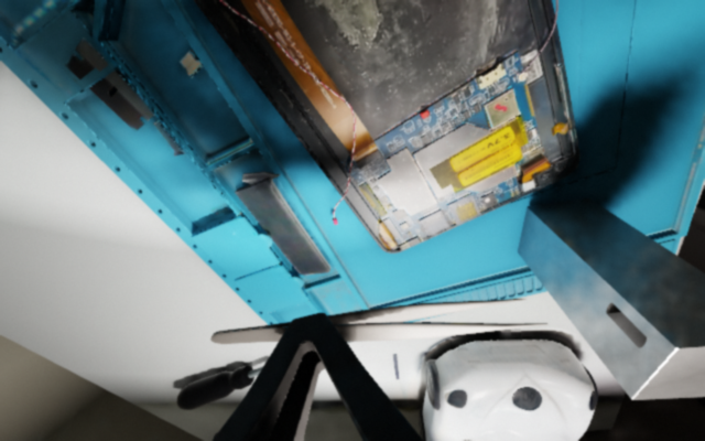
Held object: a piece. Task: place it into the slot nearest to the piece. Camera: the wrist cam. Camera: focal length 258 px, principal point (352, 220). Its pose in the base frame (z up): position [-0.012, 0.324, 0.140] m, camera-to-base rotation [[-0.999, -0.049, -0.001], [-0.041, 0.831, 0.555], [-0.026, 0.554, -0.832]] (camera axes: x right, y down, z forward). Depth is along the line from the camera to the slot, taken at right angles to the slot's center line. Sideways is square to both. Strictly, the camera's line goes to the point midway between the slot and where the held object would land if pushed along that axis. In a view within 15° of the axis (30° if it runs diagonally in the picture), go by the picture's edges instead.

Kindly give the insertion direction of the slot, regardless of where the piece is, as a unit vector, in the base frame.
[-0.97, -0.22, 0.00]
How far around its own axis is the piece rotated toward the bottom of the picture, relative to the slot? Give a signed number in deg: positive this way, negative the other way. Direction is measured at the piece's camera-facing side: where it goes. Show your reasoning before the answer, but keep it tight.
Across its leading end, its midline runs from (526, 298) to (548, 324)
Matched to the slot, that would run from (526, 296) to (547, 326)
So it's rolled about 9° toward the top of the picture
Final answer: -9
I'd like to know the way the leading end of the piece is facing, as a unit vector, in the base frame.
[-0.98, -0.20, -0.02]
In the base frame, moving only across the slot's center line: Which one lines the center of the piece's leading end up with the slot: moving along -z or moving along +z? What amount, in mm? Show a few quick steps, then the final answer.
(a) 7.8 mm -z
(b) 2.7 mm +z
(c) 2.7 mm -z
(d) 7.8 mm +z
Move toward the bottom of the picture ≈ 7.4 mm, along [-0.12, 0.53, 0.84]
Move to the far side ≈ 6.5 mm, along [-0.19, 0.82, -0.54]
z: 7.4 × 0.84 + 6.5 × -0.54 = 2.7 mm
Final answer: b
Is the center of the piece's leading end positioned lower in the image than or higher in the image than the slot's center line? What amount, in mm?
Higher, 7.4 mm
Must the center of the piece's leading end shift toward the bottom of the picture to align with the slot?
Yes
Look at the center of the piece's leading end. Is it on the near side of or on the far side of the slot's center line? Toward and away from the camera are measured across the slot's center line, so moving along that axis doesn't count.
Near side
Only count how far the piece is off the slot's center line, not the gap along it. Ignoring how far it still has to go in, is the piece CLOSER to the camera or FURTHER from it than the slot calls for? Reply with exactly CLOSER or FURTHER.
CLOSER
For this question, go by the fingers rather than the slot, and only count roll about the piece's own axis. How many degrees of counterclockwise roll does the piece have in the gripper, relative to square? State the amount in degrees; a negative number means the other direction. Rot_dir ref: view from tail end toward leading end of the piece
6
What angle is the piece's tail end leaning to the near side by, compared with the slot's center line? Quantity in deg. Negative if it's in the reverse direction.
2
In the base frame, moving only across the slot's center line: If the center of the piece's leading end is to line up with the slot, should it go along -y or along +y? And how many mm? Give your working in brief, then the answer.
Move toward the bottom of the picture ≈ 7.4 mm, along [-0.12, 0.53, 0.84]
Move to the far side ≈ 6.5 mm, along [-0.19, 0.82, -0.54]
y: 7.4 × 0.53 + 6.5 × 0.82 = 9.3 mm
Final answer: +y, 9.3 mm
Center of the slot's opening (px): (624, 324)
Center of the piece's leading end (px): (536, 310)
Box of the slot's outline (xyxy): [606, 303, 646, 347]
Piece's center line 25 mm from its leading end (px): (470, 316)
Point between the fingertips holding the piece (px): (315, 324)
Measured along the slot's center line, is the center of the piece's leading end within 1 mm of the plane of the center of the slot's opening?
No
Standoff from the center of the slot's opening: 32.2 mm
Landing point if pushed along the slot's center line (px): (628, 302)
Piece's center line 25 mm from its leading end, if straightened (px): (470, 316)
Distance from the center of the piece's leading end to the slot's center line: 9.8 mm
